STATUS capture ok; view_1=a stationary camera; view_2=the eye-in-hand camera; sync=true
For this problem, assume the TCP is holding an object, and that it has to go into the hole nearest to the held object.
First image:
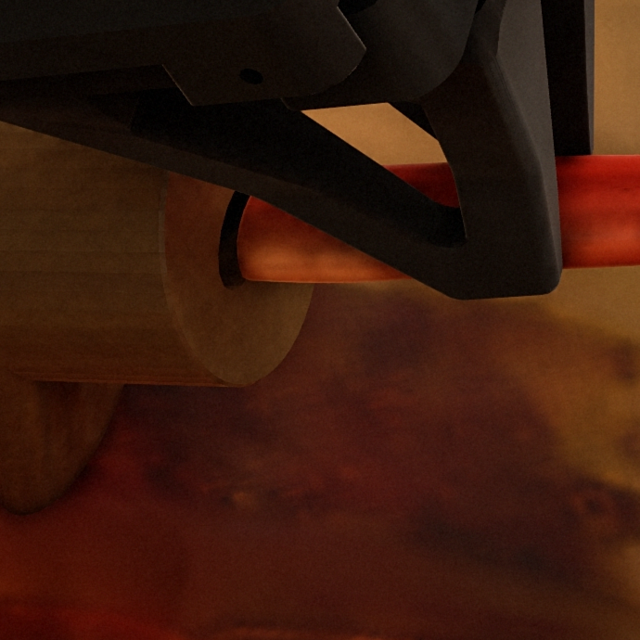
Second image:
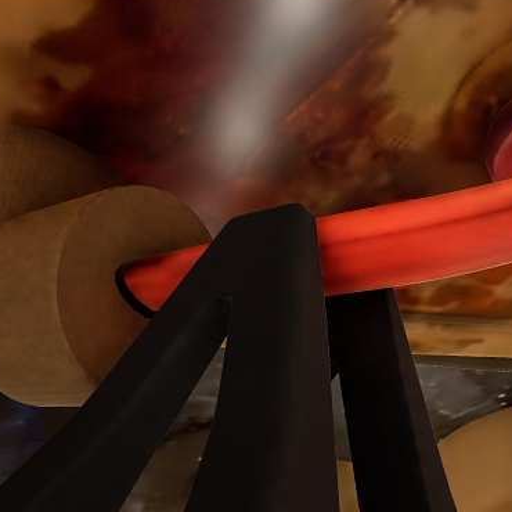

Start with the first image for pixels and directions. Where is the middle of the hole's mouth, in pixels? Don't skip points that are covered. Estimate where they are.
(244, 228)
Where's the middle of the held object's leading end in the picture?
(249, 227)
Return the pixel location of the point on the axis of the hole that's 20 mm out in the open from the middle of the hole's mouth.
(386, 230)
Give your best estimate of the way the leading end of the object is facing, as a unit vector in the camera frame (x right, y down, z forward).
[-0.85, 0.03, 0.52]
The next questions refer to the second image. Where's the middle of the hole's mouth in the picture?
(152, 291)
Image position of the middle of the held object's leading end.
(154, 289)
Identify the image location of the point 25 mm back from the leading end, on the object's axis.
(253, 271)
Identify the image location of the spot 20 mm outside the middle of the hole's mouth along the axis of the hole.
(233, 278)
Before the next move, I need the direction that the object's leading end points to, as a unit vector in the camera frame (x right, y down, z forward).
[-0.77, 0.18, 0.61]
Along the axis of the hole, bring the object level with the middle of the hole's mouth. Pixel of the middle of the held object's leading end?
(151, 290)
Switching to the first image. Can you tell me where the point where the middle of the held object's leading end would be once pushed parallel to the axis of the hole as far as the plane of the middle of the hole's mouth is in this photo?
(245, 227)
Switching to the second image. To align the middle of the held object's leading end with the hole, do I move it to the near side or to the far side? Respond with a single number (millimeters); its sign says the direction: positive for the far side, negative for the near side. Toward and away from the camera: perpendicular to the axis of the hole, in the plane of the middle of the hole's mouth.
0
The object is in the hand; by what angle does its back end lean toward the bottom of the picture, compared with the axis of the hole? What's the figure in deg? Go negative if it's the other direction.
-0.8
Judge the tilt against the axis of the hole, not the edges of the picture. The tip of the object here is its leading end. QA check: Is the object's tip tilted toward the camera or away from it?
The tip is tilted 3.0° away from the camera.
